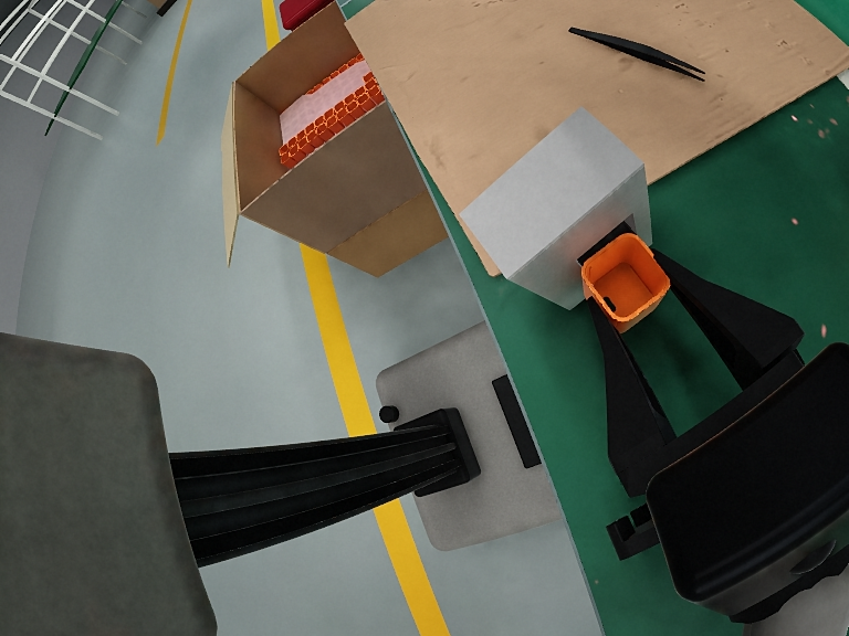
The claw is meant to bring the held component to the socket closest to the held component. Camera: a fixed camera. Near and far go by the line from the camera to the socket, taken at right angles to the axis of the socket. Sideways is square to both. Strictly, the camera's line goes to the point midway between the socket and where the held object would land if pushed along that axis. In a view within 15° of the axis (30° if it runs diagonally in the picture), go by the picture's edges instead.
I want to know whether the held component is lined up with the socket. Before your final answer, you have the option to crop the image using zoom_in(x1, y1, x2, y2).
zoom_in(510, 150, 700, 340)
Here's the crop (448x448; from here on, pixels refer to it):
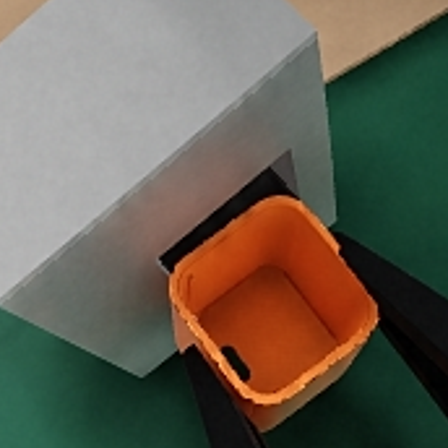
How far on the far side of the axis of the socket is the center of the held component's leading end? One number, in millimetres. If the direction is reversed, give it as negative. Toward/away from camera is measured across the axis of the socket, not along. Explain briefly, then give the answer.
Leading end at (219, 260), socket at (235, 229)
Gap along the axis ≈ 2.3 mm
Pushed straight in, it lands at (212, 251)
Its miss has a component of 2.2 px away from the camera
Scale that way ≈ 1.34 px/mm
Offset = 2.2 / 1.34 = 1.6 mm
=> 1.6
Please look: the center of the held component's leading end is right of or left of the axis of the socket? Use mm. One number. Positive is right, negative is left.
-6.4
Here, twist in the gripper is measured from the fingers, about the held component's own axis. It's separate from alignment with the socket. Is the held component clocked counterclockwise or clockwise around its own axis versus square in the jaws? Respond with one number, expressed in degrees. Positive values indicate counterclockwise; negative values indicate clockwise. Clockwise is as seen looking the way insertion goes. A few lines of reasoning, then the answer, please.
Across its leading end, its midline runs from (169, 297) to (268, 223)
Square in the fingers, that would run from (170, 300) to (268, 219)
So it's rolled about 11° clockwise
=> -11
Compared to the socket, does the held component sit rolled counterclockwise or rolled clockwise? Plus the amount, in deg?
11 degrees clockwise
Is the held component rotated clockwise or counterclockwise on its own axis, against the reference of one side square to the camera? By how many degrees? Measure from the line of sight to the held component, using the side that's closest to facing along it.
13 degrees clockwise
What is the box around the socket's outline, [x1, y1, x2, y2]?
[154, 147, 301, 297]
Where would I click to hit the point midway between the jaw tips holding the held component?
(266, 302)
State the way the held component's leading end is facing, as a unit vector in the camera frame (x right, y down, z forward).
[-0.47, -0.79, 0.39]
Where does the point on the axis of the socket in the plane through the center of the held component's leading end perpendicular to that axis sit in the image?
(242, 238)
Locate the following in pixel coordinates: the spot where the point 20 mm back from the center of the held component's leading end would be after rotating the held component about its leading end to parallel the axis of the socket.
(280, 338)
